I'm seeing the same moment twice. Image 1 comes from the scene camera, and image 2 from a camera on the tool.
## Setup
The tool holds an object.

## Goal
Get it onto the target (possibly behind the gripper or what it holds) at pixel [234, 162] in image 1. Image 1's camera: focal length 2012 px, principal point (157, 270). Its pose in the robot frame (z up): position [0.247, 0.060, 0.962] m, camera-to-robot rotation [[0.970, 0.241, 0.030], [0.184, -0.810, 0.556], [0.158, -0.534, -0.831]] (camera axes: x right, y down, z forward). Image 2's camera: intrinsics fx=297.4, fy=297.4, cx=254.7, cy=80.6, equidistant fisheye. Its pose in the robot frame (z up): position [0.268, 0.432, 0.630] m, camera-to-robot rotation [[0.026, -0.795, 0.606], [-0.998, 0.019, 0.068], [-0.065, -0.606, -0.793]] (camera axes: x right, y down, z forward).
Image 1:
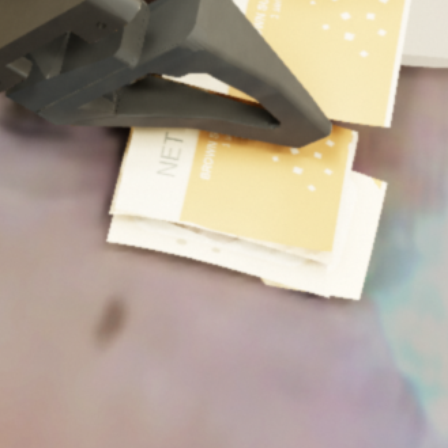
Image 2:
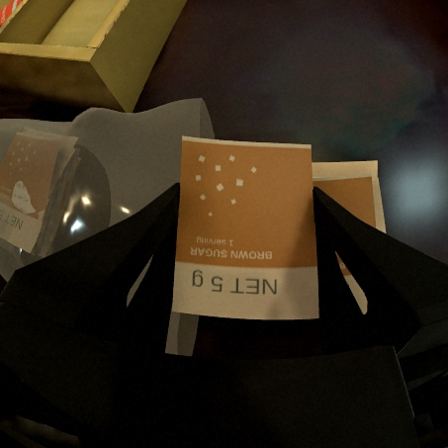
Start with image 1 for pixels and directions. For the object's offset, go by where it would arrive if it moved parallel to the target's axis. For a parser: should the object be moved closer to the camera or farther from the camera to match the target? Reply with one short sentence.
It should be moved closer to the camera.
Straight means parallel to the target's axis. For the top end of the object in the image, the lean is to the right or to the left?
left
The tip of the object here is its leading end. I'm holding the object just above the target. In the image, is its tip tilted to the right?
Yes
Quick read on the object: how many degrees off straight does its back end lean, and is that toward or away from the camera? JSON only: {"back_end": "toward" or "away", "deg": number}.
{"back_end": "toward", "deg": 5}
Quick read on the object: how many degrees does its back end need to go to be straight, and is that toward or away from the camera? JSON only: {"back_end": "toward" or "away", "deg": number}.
{"back_end": "away", "deg": 5}
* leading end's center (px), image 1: (286, 48)
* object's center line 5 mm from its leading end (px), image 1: (289, 38)
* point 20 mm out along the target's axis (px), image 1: (248, 121)
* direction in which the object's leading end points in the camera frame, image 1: [-0.08, 0.48, 0.87]
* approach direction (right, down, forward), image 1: [-0.16, 0.53, 0.83]
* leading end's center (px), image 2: (255, 229)
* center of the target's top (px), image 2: (325, 250)
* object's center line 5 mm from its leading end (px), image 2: (255, 228)
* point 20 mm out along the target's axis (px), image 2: (333, 245)
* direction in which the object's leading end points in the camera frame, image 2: [-0.02, 0.56, 0.83]
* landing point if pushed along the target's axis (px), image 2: (258, 237)
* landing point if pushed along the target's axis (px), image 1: (271, 94)
